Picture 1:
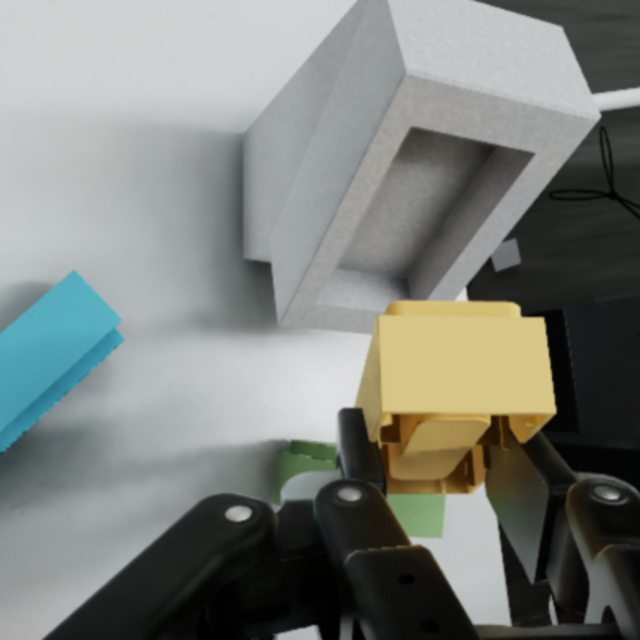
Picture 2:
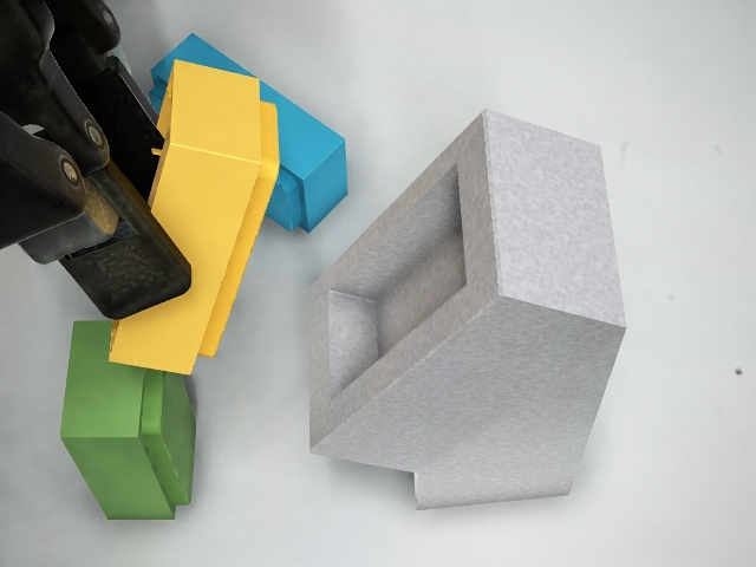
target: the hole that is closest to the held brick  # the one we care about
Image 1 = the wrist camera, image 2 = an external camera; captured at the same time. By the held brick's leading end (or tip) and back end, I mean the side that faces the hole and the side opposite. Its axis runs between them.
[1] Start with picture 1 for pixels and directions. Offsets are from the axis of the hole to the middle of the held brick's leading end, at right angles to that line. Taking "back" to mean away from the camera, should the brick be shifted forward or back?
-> back
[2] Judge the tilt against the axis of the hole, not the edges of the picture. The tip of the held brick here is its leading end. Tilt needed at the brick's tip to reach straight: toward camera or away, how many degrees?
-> Away, 7°
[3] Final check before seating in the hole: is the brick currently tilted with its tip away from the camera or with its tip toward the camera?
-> It is tilted with its tip 7° toward the camera.
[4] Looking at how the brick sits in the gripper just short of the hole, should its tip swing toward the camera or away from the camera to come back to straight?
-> Its tip should swing 7° away from the camera.
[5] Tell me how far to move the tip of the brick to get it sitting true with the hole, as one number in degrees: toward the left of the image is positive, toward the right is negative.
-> 8°
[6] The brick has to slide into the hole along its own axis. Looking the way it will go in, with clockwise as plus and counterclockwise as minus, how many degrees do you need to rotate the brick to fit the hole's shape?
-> +17°
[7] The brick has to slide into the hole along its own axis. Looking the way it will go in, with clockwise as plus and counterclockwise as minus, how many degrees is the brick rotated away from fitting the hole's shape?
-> -17°
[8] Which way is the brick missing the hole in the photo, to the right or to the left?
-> It's missing it to the left.
